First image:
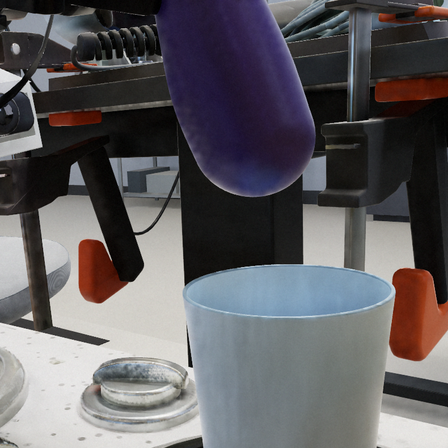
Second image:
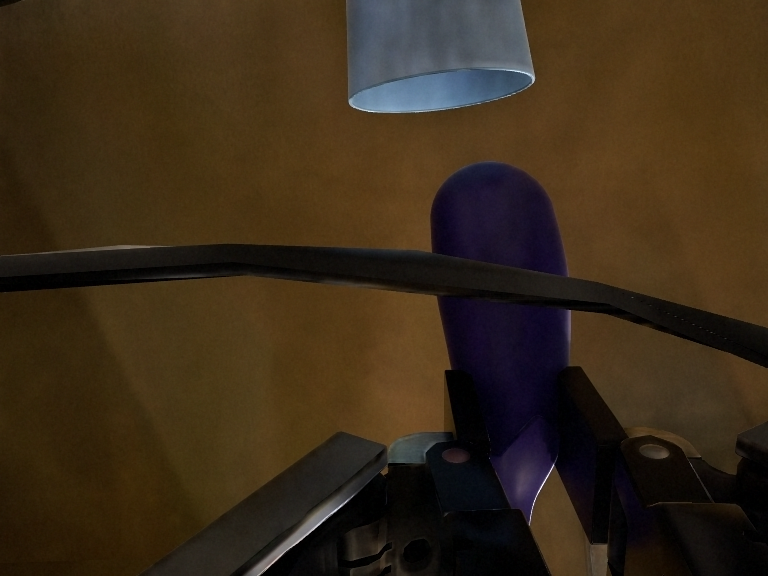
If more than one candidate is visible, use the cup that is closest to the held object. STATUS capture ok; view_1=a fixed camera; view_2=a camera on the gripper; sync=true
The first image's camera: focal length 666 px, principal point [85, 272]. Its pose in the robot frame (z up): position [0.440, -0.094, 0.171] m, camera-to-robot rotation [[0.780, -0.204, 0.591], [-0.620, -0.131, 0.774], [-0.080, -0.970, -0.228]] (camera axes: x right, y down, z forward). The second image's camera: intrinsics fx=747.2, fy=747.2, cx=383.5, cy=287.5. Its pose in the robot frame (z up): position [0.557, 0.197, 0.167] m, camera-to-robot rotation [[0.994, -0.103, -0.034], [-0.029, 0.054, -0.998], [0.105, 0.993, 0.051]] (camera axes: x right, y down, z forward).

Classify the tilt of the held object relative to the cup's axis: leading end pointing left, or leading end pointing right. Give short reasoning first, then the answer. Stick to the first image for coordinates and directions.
Leading end at [273, 193]
30 mm back along its center line: [235, 80]
If it were straight, that would be at [271, 68]
The difference has a component of 36.7 px left
At about 4.22 px/mm, that's 36.7 / 4.22 = 8.7 mm
Its back end leans asin(8.7 / 30) = 17° that way, so its leading end points right
Final answer: right
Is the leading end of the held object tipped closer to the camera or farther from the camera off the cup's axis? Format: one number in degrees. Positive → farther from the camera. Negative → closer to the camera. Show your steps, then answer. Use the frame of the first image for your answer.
If it were straight, the held object would be seen about 83° from end-on
It's seen about 94° from end-on
Its back end leans 94 - 83 = 11° farther from the camera, so its leading end points closer to the camera
Final answer: -11
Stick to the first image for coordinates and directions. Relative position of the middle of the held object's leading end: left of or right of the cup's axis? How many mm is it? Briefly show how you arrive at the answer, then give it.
Leading end at [273, 193], cup at [284, 287]
Gap along the axis ≈ 21.0 mm
Pushed straight in, it lands at [274, 275]
Its miss has a component of 9.7 px left
Scale that way ≈ 4.2 px/mm
Offset = 9.7 / 4.2 = 2.3 mm
Final answer: left, 2.3 mm
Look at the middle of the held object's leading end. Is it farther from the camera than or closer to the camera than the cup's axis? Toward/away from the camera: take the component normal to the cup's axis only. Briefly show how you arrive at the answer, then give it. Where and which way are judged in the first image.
The first image: leading end at [273, 193], cup at [284, 287]
The second image: leading end at [483, 167], cup at [441, 93]
Let g be the gap along the axis, d the offset away from the first image's camera, and s the offset to the right in the first image
s ≈ -2.3 mm
In the first image it looks 23.4 mm out along the axis: 0.96 g + 0.26 d = 23.4
In the second image it looks 8.7 mm across the axis (right is positive): 0.85 d + 0.53 s = 8.7
Solving: g = 21.2 mm, d = 11.7 mm
Final answer: farther
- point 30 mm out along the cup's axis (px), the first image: [282, 160]
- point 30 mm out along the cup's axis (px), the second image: [452, 208]
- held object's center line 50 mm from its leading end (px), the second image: [509, 363]
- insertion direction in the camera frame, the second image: [-0.11, -0.99, -0.05]
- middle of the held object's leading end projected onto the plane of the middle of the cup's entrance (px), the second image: [475, 82]
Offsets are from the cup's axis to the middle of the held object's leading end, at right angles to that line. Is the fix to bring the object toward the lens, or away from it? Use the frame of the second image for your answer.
Away from the lens, 8.0 mm.
